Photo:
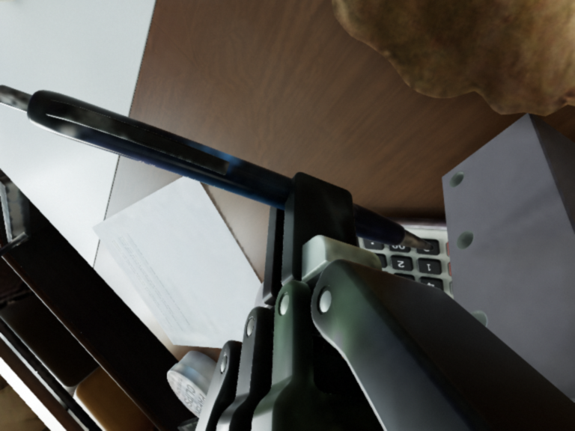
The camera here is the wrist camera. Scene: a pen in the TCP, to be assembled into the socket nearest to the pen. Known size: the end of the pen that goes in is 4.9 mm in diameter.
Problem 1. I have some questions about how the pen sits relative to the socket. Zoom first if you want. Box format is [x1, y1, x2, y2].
[370, 180, 520, 330]
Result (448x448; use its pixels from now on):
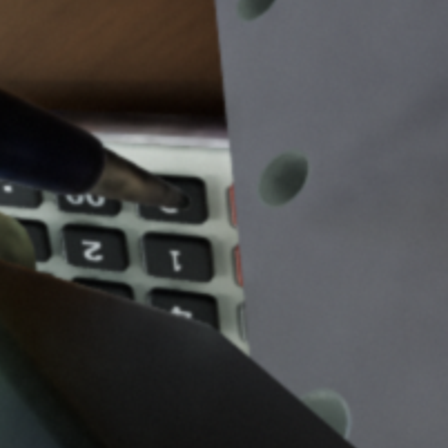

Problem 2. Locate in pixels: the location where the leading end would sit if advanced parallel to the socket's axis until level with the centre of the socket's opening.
(244, 234)

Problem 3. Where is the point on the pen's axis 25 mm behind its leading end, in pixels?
(35, 148)

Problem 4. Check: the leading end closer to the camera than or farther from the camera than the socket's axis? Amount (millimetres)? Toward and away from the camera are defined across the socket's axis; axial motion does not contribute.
farther, 0.5 mm

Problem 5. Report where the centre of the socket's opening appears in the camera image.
(283, 178)

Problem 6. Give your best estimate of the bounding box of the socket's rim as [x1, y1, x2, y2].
[259, 152, 308, 205]

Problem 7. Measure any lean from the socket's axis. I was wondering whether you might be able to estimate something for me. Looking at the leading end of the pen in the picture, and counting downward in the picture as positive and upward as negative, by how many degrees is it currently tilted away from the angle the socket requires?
-6°

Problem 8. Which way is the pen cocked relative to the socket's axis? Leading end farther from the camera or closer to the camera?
farther

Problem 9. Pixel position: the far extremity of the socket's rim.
(265, 169)

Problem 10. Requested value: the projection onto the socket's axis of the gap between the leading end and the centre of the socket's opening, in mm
9.7 mm
